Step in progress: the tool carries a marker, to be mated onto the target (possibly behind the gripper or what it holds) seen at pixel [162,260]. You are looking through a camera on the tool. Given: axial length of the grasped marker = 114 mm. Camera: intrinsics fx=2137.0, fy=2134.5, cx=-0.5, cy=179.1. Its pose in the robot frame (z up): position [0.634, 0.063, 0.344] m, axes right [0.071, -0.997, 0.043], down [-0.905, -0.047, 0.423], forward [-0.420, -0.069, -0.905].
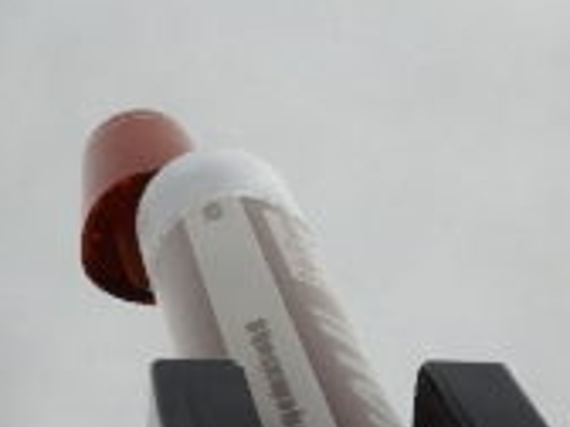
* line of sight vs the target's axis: 28°
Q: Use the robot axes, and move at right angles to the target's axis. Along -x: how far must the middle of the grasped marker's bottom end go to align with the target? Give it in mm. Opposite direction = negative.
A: 9.5
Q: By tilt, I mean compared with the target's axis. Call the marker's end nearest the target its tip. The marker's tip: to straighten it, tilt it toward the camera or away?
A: Toward, by 7°.
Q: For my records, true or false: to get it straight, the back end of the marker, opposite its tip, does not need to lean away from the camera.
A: False
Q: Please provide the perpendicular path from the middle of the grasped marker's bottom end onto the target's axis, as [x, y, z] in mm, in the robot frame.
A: [-9.5, 4.0, 0.0]
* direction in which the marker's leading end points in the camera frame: [-0.03, -0.30, 0.95]
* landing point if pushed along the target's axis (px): [205, 188]
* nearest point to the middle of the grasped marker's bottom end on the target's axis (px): [171, 294]
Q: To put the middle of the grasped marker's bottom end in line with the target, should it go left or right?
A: left
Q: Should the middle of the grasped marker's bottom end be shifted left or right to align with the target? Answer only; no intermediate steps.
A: left
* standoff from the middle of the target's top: 8.5 mm
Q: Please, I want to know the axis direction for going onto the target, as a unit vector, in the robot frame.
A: [0.00, 0.00, -1.00]
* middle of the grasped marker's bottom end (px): [215, 221]
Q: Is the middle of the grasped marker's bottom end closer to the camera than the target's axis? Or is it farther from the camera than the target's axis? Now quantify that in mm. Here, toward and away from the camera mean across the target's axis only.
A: closer, 7.6 mm
